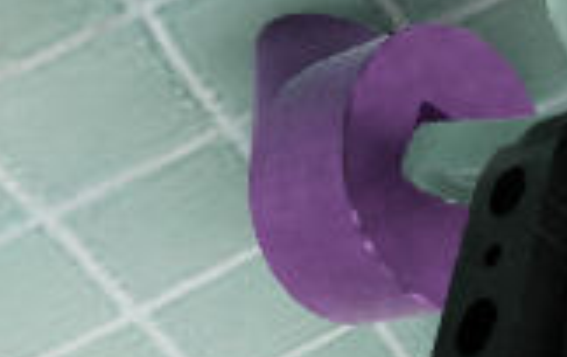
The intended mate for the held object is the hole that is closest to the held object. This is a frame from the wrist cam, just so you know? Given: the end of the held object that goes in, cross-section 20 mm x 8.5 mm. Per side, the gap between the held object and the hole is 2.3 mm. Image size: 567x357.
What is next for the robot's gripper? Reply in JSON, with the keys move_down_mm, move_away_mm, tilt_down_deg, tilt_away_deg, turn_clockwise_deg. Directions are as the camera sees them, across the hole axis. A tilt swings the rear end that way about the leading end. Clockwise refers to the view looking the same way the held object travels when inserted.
{"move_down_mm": -0.2, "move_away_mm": 9.7, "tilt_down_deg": -8, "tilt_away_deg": 13, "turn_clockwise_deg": 2}

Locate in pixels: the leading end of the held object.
x=426, y=167

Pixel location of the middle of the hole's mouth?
x=457, y=157

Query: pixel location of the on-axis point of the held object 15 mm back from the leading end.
x=470, y=167

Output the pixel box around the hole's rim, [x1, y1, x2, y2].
[403, 97, 505, 217]

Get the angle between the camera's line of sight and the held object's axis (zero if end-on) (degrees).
31°

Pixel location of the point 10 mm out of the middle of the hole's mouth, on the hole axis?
x=493, y=147

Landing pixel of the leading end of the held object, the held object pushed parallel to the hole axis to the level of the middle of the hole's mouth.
x=421, y=168

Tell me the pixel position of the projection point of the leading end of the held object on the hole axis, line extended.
x=461, y=156
